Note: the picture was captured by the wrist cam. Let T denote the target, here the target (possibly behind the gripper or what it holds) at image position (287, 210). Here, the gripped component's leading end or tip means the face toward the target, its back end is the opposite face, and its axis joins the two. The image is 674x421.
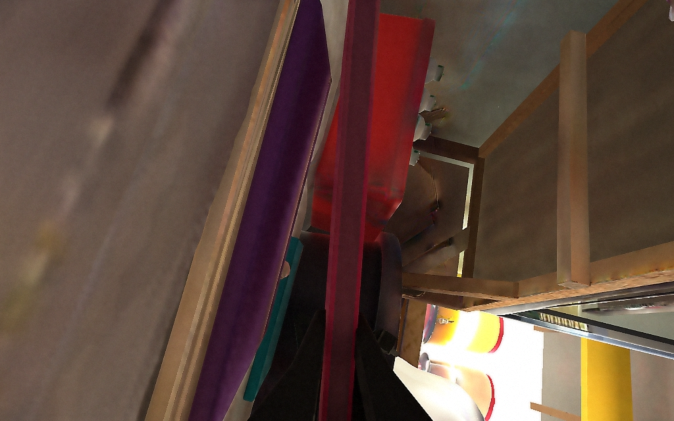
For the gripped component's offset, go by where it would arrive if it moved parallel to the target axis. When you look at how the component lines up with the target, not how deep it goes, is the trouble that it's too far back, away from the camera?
No
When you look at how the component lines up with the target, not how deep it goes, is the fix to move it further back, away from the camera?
Yes
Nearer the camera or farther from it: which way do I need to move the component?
Farther from it.
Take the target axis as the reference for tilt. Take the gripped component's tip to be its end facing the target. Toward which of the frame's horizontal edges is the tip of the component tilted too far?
Toward the bottom edge
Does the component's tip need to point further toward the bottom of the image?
No
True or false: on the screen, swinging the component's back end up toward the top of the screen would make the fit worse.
True
